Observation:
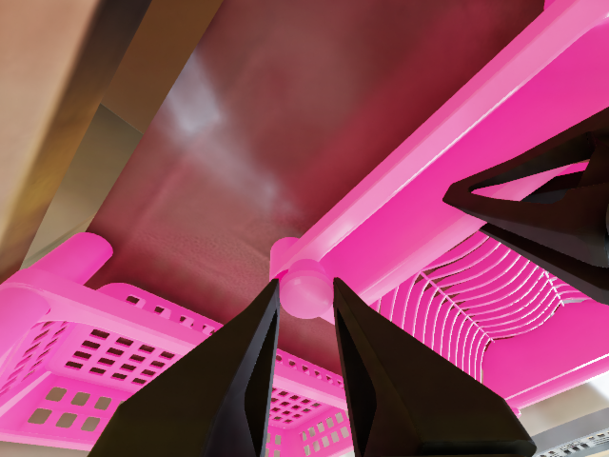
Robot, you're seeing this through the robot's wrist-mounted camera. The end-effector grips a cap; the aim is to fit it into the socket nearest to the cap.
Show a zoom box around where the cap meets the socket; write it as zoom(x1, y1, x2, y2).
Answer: zoom(230, 190, 360, 320)
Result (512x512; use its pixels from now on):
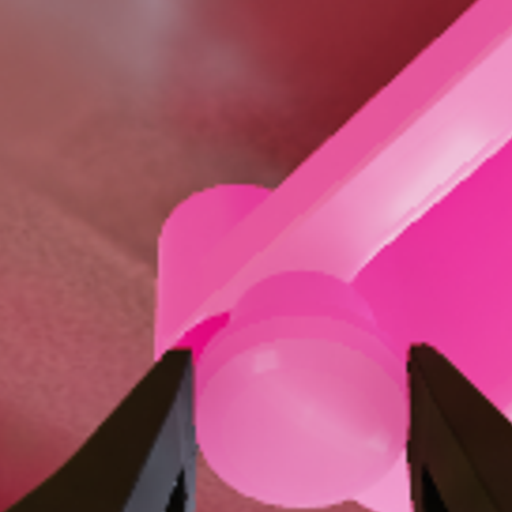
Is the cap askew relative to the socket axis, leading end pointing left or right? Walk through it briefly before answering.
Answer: Leading end at [301, 334]
20 mm back along its center line: [301, 426]
If it were straight, that would be at [320, 442]
The difference has a component of 16.6 px left
At about 7.83 px/mm, that's 16.6 / 7.83 = 2.1 mm
Its back end leans asin(2.1 / 20) = 6° that way, so its leading end points right
=> right
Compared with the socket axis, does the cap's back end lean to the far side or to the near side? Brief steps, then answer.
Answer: If it were straight, the cap would be seen about 44° from end-on
It's seen about 35° from end-on
Its back end leans 44 - 35 = 9° to the near side, so its leading end points to the far side
=> near side
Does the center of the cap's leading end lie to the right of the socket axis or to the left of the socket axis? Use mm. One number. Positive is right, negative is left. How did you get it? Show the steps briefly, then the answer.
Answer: Leading end at [301, 334], socket at [244, 366]
Gap along the axis ≈ 5.6 mm
Pushed straight in, it lands at [297, 309]
Its miss has a component of 59.8 px right
Scale that way ≈ 6.44 px/mm
Offset = 59.8 / 6.44 = 9.3 mm
=> 9.3
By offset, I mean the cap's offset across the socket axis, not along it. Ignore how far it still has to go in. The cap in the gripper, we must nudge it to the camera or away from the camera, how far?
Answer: Away from the camera, 10.3 mm.
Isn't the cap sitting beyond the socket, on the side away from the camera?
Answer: No
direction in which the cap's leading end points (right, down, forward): [0.01, -0.39, 0.92]
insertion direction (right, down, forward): [-0.11, -0.52, 0.85]
